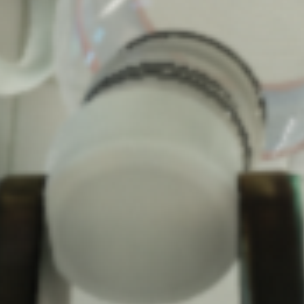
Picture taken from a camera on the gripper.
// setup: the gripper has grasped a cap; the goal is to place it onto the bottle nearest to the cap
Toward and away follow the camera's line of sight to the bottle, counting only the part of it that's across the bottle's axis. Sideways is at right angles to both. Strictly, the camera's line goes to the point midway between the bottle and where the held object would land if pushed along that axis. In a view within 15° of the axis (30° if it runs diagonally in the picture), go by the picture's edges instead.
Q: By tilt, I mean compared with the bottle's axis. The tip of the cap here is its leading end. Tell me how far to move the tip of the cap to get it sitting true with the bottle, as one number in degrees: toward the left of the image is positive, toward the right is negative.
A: -14°
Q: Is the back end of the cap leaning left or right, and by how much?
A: Right, 14°
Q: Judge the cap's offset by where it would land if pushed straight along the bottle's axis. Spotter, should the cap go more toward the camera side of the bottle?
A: No
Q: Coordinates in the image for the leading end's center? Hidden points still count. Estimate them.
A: [143, 173]
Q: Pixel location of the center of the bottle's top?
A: [151, 164]
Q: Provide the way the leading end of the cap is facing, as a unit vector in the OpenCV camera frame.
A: [0.11, -0.53, 0.84]
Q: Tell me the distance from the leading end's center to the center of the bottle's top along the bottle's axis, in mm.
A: 5.2
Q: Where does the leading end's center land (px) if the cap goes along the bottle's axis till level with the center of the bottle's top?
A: [153, 154]
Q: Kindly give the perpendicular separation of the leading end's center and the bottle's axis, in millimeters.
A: 1.5
